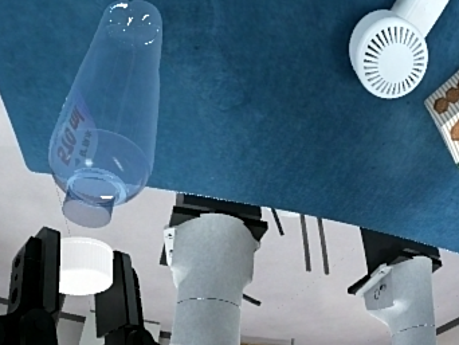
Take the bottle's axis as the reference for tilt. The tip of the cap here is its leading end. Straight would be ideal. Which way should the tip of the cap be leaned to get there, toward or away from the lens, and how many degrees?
Toward the lens, 3°
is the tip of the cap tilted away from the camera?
yes
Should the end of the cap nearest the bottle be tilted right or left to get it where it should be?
right
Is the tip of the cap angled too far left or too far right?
Too far left
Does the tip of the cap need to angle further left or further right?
Further right
